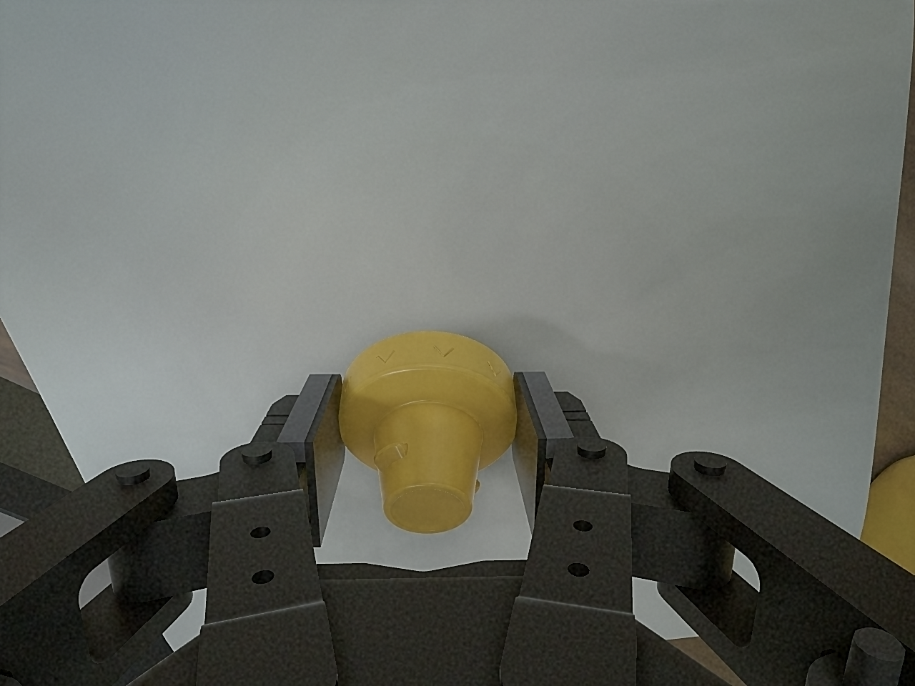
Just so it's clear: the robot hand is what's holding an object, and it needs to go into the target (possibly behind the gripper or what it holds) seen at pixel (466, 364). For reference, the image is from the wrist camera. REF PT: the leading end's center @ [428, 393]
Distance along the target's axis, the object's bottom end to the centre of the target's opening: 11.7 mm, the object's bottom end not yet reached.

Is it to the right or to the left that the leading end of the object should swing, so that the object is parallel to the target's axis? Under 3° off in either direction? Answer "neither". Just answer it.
neither

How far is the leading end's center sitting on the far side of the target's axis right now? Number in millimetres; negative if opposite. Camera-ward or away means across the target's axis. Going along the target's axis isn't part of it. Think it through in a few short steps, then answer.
Leading end at [428, 393], target at [466, 364]
Gap along the axis ≈ 11.7 mm
Pushed straight in, it lands at [428, 371]
Its miss has a component of 5.0 px further from the camera
Scale that way ≈ 3.52 px/mm
Offset = 5.0 / 3.52 = 1.4 mm
Answer: 1.4

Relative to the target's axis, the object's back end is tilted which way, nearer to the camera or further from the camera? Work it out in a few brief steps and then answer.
Leading end at [428, 393]
30 mm back along its center line: [427, 501]
If it were straight, that would be at [427, 468]
The difference has a component of 37.7 px further from the camera
At about 4.05 px/mm, that's 37.7 / 4.05 = 9.3 mm
Its back end leans asin(9.3 / 30) = 18° that way, so its leading end points nearer to the camera
Answer: further

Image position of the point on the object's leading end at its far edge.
[433, 447]

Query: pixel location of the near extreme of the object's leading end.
[423, 330]

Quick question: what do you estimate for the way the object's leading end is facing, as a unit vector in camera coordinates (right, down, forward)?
[-0.03, -0.68, 0.73]

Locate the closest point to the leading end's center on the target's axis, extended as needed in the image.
[469, 386]
